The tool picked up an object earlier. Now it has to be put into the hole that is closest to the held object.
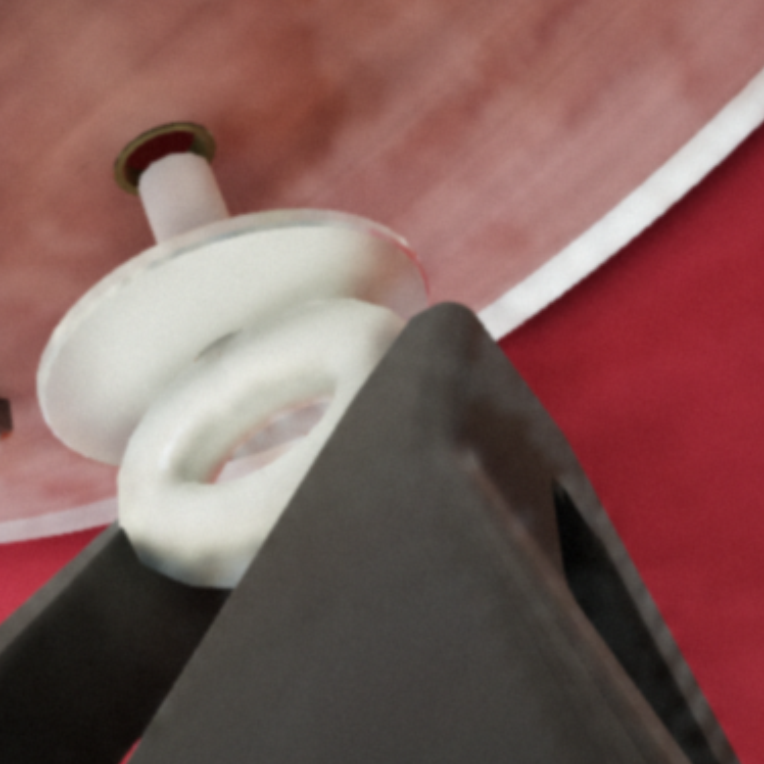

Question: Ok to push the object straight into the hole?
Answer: Not yet. Swing the object's tail end 2 deg right and 5 deg farther from the camera, pivoting on its leading end. Then guide it straight in.
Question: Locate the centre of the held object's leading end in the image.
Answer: [174, 179]
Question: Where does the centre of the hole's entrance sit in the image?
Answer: [165, 162]
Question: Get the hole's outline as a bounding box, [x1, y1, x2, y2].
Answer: [125, 133, 205, 189]
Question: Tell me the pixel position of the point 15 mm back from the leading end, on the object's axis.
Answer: [234, 339]
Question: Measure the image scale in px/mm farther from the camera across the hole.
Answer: 7.8
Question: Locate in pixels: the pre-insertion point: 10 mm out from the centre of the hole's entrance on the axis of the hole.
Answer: [211, 269]
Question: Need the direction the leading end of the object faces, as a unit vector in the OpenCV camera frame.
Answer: [-0.31, -0.77, 0.56]
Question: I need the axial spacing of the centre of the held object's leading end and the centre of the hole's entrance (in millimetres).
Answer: 2
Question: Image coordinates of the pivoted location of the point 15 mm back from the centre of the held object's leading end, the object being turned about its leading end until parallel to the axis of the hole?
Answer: [246, 345]
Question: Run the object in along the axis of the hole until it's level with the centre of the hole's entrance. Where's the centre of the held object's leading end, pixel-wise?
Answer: [167, 162]
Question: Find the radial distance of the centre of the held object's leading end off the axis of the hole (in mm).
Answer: 0
